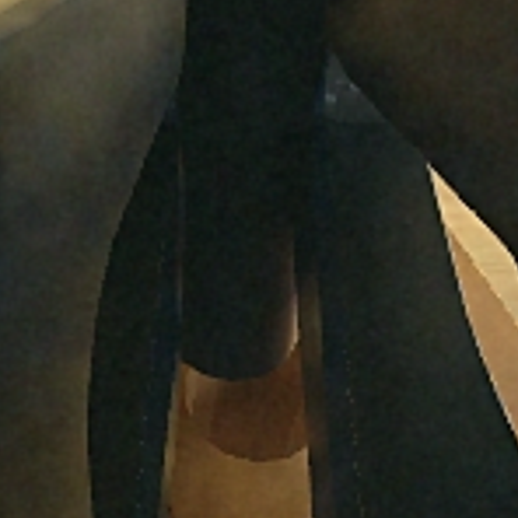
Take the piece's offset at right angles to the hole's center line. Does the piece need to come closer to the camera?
Yes.

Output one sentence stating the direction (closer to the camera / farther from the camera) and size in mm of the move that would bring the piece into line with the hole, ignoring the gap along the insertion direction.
Move it 1.3 mm closer to the camera.

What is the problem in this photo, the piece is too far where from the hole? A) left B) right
A

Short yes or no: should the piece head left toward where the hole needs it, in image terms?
No

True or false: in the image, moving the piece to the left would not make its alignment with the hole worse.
False

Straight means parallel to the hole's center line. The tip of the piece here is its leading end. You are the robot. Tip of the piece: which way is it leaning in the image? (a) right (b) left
a

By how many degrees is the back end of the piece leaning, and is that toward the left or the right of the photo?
5.9°, toward the left.

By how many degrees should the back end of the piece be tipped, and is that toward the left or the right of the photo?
5.9°, toward the right.

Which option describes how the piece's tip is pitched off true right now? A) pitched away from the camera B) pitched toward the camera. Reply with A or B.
B

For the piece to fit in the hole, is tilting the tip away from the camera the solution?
Yes
